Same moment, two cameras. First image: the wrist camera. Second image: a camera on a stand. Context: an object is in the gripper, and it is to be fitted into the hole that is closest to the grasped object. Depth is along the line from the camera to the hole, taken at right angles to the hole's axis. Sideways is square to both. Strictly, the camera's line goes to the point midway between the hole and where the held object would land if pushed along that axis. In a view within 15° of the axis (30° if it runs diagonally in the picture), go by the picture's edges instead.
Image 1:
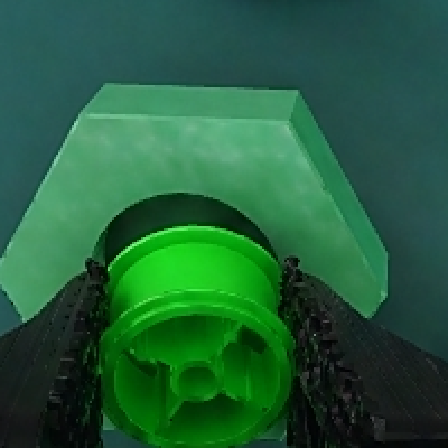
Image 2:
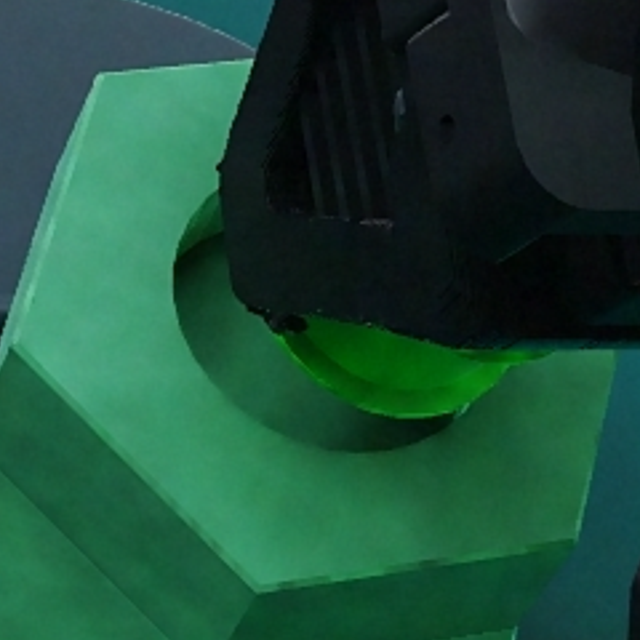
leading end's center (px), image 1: (193, 303)
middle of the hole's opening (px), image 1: (185, 286)
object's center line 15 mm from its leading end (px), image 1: (195, 356)
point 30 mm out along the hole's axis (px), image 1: (155, 360)
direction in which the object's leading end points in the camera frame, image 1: [-0.04, -0.60, 0.80]
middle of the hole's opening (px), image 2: (335, 303)
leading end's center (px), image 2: (377, 266)
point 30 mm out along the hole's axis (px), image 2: (420, 156)
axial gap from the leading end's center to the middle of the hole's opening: 7 mm
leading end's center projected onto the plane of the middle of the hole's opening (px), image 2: (358, 301)
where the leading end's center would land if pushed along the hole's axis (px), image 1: (199, 287)
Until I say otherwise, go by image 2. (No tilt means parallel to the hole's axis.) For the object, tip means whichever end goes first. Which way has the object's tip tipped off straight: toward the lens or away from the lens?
Away from the lens, by 2°.
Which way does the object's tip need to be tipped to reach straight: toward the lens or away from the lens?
Toward the lens, by 2°.
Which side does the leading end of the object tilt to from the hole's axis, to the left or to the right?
left
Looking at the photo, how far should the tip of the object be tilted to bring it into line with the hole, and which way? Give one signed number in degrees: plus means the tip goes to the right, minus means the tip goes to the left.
15°
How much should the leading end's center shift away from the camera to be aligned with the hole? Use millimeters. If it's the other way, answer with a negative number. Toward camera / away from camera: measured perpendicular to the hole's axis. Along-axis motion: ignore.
-2
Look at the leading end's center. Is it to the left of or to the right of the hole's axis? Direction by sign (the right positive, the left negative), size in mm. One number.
2
